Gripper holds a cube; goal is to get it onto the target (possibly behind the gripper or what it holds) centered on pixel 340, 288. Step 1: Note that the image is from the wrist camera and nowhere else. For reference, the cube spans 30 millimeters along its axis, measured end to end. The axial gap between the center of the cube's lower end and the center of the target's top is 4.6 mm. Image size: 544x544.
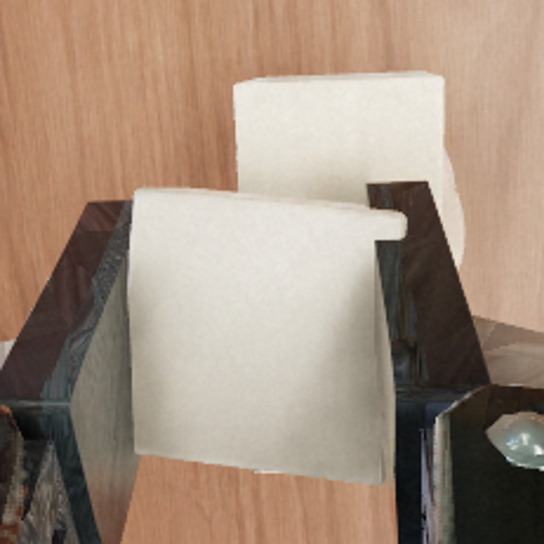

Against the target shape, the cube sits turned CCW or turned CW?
CW
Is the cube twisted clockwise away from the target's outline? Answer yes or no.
Yes
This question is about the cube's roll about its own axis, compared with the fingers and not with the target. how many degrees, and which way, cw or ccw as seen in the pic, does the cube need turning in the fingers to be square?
8° ccw
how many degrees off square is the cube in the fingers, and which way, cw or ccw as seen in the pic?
8° cw
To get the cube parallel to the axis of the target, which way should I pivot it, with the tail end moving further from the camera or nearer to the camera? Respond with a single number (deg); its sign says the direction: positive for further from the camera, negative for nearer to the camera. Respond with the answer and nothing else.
10
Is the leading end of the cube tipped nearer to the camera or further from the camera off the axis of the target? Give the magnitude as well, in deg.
further, 10 degrees
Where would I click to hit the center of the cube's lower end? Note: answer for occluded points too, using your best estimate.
x=277, y=295
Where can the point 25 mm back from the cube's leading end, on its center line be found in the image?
x=263, y=325
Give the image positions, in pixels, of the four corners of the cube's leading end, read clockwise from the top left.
x=186, y=187, x=389, y=206, x=369, y=406, x=168, y=381
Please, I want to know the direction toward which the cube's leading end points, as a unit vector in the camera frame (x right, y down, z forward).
[0.12, -0.02, 0.99]
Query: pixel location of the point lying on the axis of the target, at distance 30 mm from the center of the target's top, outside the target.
x=340, y=372
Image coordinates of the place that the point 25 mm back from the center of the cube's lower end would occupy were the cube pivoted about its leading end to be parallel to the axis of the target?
x=258, y=365
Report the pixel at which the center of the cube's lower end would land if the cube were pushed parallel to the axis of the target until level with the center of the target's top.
x=279, y=286
